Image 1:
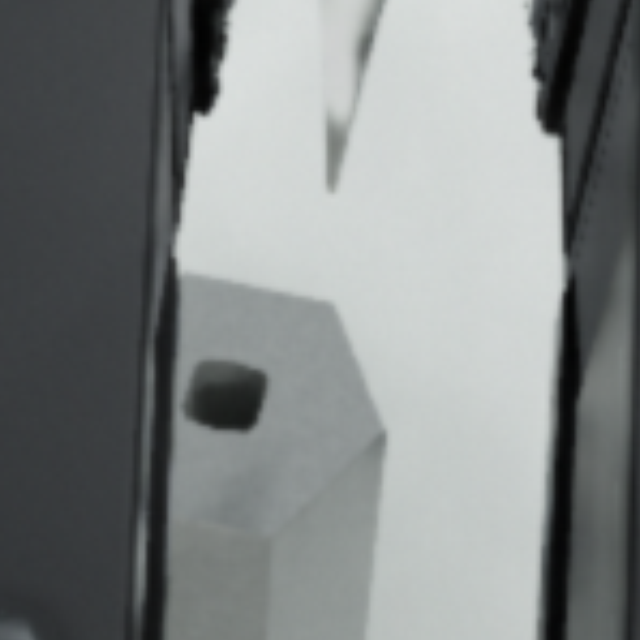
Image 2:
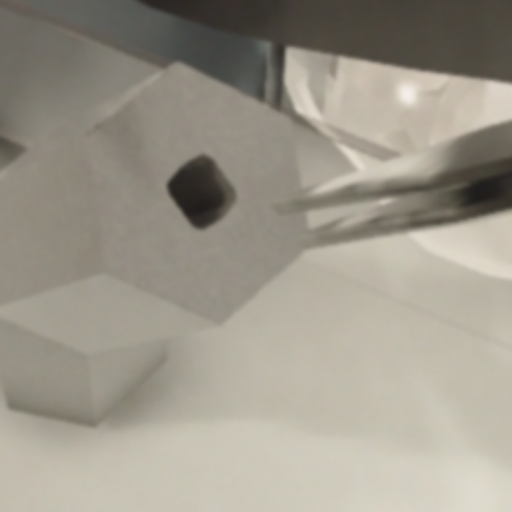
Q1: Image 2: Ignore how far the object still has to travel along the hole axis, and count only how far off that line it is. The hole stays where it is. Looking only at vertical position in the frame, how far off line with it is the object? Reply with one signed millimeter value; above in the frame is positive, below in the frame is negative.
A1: -7.0 mm
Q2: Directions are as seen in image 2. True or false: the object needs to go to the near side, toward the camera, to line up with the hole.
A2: False
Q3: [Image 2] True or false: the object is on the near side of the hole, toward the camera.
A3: True
